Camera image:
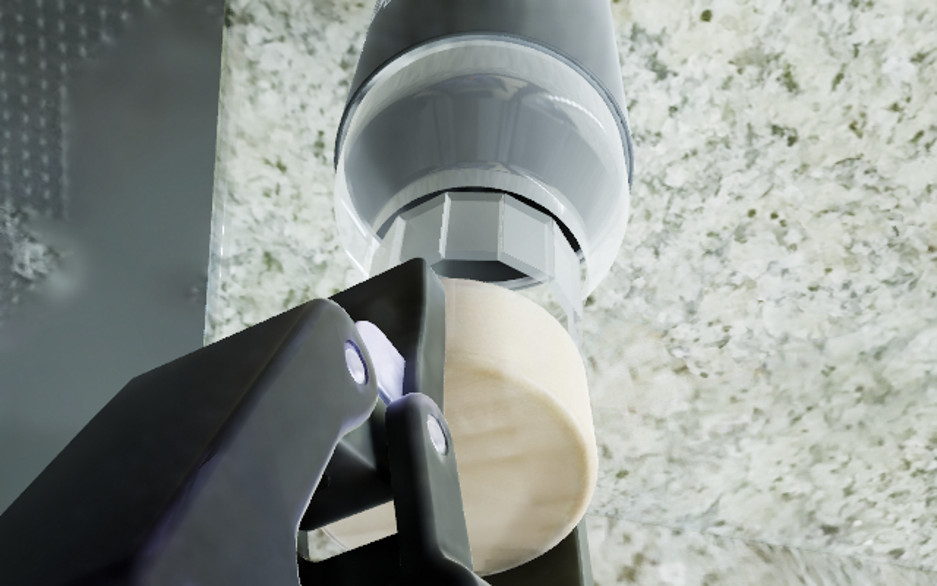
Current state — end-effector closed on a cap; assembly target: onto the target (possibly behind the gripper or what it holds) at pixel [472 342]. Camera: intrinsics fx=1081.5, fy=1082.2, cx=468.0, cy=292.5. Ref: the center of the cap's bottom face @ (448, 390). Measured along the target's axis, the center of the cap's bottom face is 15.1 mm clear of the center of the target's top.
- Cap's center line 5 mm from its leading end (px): (448, 409)
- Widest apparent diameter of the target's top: 223 px
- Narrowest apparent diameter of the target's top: 174 px
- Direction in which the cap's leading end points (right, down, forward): [0.00, -0.56, 0.83]
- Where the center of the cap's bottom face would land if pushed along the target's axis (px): (453, 338)
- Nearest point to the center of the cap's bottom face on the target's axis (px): (468, 394)
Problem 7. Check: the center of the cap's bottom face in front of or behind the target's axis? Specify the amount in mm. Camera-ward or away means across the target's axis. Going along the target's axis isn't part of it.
0 mm
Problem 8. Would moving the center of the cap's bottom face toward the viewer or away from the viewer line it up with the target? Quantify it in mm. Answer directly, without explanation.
0 mm
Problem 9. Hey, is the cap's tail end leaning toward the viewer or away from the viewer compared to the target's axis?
Toward
